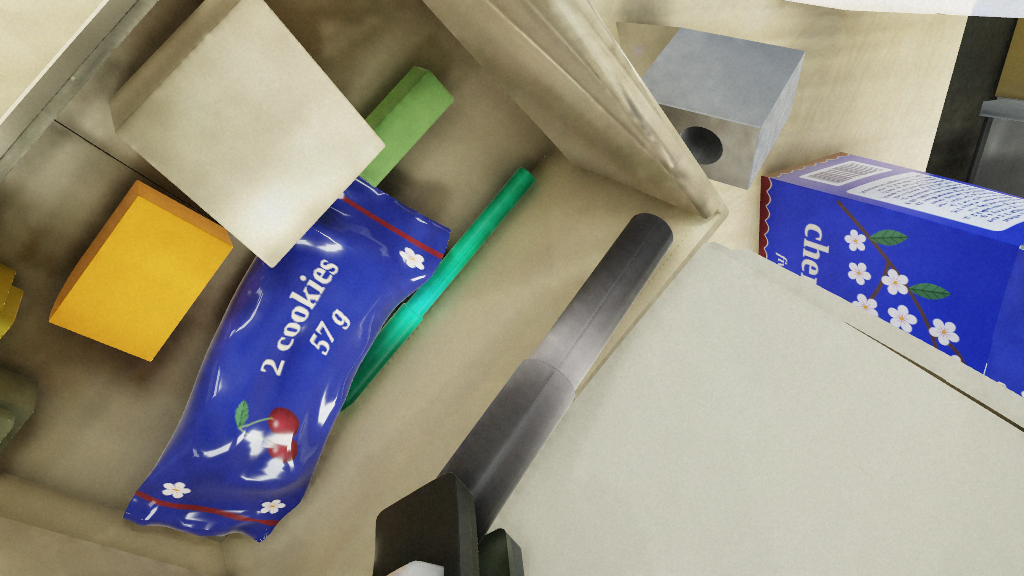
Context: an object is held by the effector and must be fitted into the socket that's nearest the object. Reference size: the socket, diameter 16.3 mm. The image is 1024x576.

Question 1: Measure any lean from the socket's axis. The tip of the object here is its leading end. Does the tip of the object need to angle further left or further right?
Further left
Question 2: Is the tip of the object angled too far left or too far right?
Too far right
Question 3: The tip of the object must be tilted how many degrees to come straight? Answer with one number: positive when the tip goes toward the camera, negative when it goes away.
+3°
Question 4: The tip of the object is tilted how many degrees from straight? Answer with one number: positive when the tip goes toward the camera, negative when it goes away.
-3°
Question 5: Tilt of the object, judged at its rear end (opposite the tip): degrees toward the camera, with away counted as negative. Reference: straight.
3°
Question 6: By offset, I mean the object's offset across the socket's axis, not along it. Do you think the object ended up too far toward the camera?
Yes
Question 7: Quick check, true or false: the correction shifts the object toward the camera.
False
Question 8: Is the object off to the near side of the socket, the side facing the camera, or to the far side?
near
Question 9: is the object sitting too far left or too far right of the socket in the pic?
too far right
